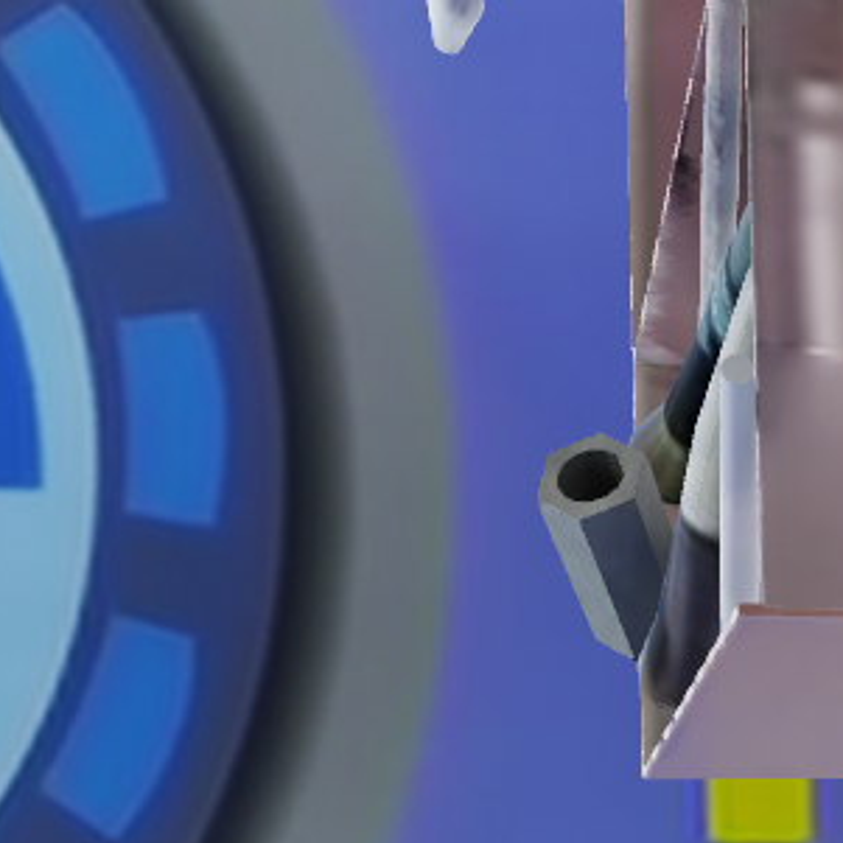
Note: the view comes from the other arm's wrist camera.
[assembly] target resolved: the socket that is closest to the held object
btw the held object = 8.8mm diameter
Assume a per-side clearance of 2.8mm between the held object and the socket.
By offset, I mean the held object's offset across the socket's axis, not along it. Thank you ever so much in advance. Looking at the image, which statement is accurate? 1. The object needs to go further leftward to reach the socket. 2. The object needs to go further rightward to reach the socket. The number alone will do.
1
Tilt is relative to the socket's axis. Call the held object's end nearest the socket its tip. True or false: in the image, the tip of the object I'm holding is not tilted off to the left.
False
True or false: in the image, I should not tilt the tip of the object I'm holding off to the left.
True
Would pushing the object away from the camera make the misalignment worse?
Yes
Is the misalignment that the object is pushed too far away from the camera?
Yes
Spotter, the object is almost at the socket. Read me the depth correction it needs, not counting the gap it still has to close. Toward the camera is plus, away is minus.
+2 mm
